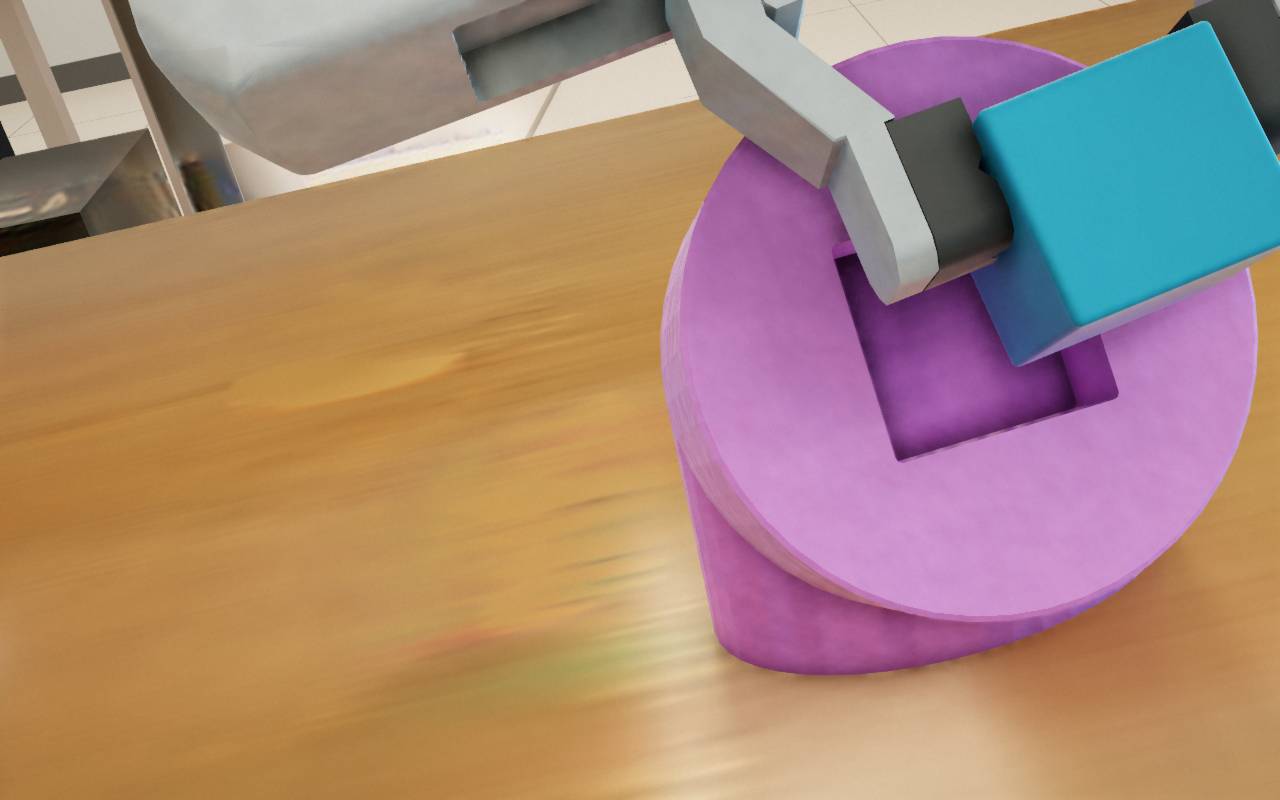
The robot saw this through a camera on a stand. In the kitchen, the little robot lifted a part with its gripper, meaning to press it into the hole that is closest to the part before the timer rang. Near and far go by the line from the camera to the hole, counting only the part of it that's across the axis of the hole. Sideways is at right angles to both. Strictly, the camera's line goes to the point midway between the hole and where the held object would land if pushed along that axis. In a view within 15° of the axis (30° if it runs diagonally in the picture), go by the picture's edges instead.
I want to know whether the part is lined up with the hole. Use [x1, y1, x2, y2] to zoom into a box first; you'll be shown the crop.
[510, 0, 1280, 770]
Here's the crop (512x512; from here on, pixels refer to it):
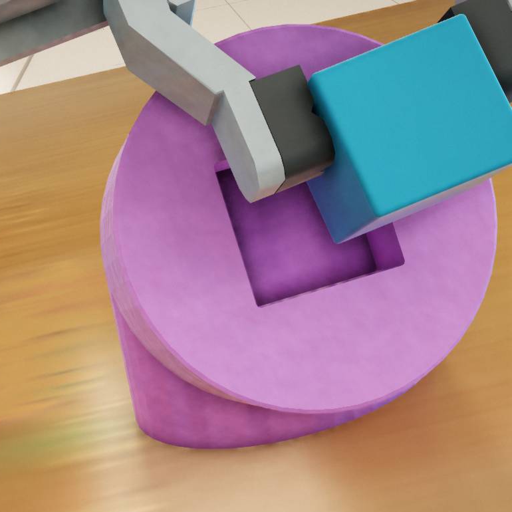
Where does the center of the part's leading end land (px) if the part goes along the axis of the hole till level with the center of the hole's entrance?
x=362, y=162
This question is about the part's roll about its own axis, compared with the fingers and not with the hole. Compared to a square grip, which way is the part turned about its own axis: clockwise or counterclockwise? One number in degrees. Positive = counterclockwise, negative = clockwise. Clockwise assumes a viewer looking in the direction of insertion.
1
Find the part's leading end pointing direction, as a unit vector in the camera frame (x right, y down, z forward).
[0.03, 0.14, 0.99]
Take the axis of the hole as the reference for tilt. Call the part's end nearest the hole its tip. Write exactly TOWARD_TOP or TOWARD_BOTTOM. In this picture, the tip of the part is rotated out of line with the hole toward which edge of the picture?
TOWARD_BOTTOM
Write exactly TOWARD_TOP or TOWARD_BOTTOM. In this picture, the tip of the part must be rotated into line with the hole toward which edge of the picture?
TOWARD_TOP
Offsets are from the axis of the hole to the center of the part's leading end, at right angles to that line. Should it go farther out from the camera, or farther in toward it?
Farther in toward the camera, 15 mm.
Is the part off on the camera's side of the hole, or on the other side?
the other side
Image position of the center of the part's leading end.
x=372, y=157
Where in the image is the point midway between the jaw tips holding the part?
x=403, y=146
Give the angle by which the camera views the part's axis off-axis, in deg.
22°
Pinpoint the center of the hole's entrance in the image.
x=309, y=214
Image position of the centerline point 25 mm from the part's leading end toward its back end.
x=414, y=119
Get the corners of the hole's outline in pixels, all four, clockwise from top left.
x=212, y=163, x=359, y=122, x=406, y=264, x=257, y=308
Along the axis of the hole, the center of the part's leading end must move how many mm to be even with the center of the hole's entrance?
5 mm
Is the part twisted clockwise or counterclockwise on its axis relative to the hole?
counterclockwise
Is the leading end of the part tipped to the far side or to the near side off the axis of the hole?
far side
